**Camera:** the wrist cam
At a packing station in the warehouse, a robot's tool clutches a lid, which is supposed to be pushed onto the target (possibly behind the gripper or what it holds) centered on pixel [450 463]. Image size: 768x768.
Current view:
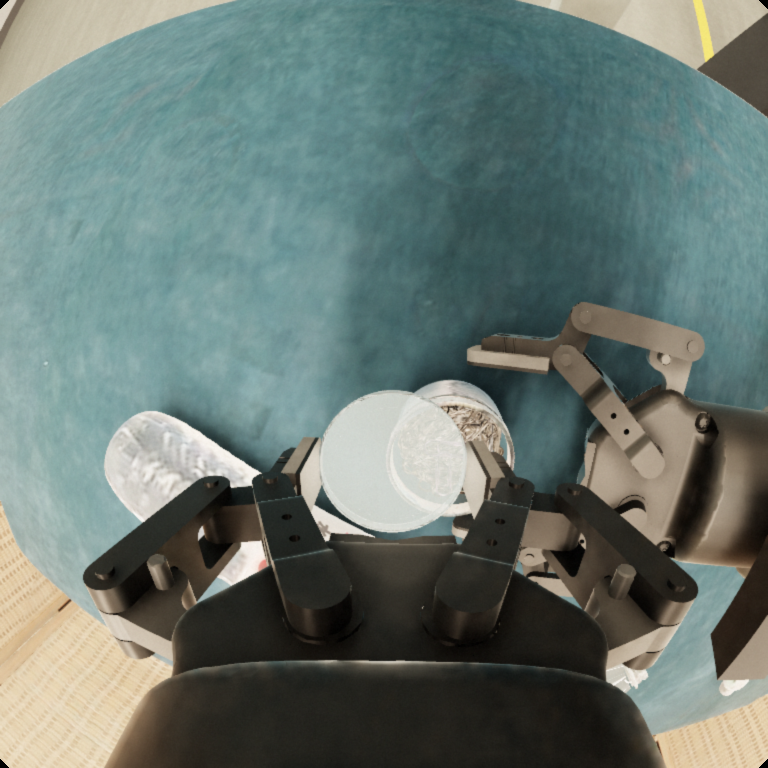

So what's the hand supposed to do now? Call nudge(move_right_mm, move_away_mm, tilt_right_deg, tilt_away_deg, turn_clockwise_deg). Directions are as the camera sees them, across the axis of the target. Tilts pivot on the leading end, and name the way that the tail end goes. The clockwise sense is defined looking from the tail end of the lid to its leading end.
nudge(24.9, 0.9, -7, 8, 0)
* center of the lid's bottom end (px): x=392, y=461
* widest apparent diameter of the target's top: 128 px
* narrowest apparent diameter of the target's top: 115 px
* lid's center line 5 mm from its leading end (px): x=392, y=465
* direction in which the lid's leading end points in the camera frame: [0.02, -0.12, 0.99]
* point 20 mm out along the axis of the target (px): x=450, y=486
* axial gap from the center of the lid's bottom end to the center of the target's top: 6.6 mm
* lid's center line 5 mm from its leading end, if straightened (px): x=391, y=466
